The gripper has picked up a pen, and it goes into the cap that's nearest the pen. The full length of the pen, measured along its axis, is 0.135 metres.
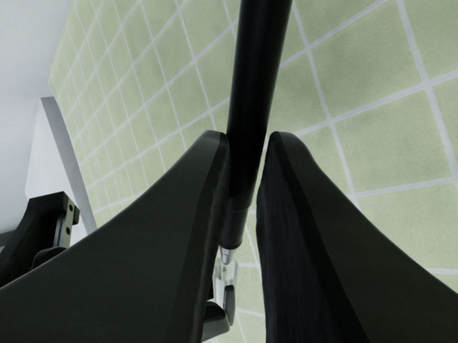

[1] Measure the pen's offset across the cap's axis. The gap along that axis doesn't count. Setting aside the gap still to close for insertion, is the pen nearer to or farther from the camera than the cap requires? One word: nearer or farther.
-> farther
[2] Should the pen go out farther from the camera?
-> No
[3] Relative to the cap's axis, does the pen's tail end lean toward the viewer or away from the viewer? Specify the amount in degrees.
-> 1° away
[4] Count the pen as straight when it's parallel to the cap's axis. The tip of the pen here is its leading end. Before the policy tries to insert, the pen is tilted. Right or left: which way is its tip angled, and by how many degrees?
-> Left, 4 degrees
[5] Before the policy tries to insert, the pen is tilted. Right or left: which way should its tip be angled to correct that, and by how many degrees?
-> Right, 4 degrees
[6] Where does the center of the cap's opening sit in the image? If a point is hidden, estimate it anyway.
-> (225, 268)
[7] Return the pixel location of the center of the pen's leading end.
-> (226, 261)
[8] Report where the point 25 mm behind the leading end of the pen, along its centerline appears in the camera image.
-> (232, 222)
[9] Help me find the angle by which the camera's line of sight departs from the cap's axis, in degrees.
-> 25
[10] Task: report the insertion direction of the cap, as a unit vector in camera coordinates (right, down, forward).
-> [-0.01, 0.66, 0.75]
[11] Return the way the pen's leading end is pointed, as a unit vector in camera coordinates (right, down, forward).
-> [-0.08, 0.67, 0.73]
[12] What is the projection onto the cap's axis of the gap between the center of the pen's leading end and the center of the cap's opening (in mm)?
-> 1.5
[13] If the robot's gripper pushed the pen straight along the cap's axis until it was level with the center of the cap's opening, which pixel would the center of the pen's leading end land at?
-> (226, 263)
